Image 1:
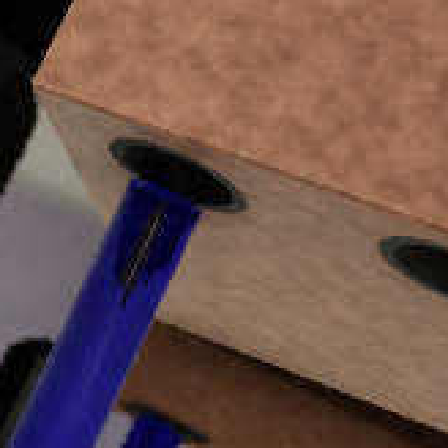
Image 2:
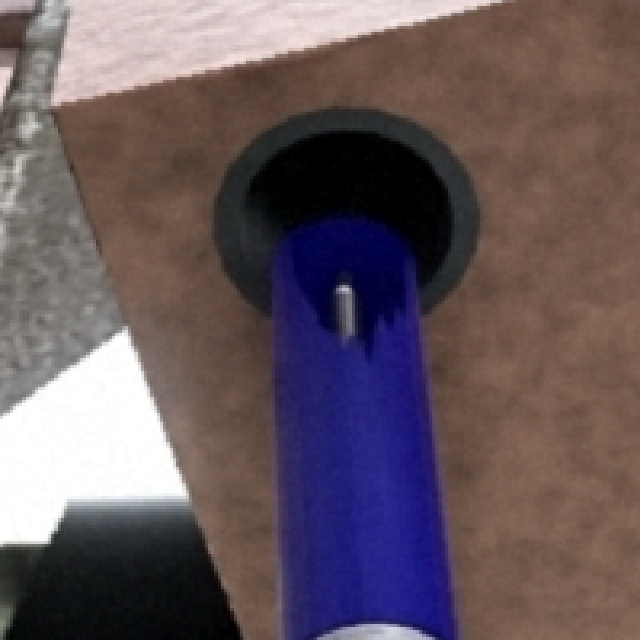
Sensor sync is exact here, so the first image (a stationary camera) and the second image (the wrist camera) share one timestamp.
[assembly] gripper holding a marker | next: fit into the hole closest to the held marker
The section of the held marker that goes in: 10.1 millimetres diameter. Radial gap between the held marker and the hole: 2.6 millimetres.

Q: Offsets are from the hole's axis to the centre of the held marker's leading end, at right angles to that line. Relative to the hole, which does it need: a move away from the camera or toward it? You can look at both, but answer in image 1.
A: toward
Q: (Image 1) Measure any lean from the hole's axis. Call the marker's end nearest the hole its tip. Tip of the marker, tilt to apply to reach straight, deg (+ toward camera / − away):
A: -8°
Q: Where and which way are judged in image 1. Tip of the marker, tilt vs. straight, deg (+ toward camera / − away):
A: 8°
